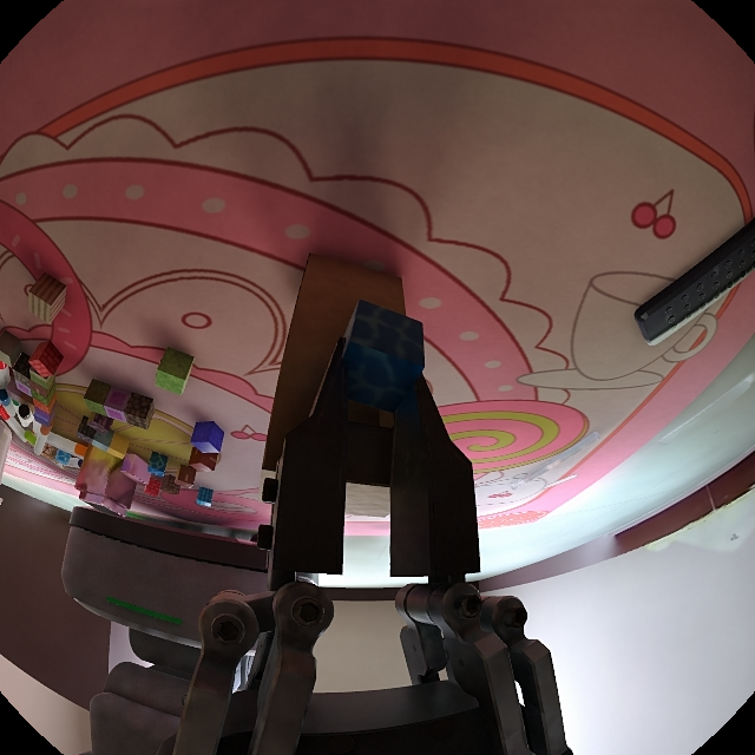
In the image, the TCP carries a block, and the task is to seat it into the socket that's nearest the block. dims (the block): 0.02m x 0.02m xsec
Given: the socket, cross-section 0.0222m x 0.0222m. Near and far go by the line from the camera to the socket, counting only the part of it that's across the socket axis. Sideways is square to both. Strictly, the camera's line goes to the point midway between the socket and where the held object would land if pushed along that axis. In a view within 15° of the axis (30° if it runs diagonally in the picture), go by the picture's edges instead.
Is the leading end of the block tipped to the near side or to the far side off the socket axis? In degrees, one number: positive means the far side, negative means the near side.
-5.4
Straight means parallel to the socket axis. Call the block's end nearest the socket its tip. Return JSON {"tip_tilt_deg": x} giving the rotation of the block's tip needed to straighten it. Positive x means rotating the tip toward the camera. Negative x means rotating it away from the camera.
{"tip_tilt_deg": -5.4}
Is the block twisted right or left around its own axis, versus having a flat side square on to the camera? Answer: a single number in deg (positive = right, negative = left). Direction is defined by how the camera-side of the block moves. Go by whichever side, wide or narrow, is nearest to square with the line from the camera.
+13.2
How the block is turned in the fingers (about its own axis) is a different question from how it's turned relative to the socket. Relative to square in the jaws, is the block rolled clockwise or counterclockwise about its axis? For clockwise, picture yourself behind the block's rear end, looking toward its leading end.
Clockwise
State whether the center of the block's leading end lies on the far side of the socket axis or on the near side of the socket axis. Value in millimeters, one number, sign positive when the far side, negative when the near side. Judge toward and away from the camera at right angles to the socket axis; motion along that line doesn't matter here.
+0.1
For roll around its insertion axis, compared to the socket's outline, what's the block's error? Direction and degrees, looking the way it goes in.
Clockwise 7.4°
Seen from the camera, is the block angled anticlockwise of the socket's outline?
No
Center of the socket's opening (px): (359, 391)
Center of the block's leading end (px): (364, 379)
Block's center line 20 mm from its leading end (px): (390, 329)
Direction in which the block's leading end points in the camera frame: [-0.36, 0.65, 0.67]
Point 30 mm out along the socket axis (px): (395, 324)
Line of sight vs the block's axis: 46.9°
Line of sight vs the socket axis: 39.3°
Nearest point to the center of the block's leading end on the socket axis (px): (365, 380)
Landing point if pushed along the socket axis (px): (358, 391)
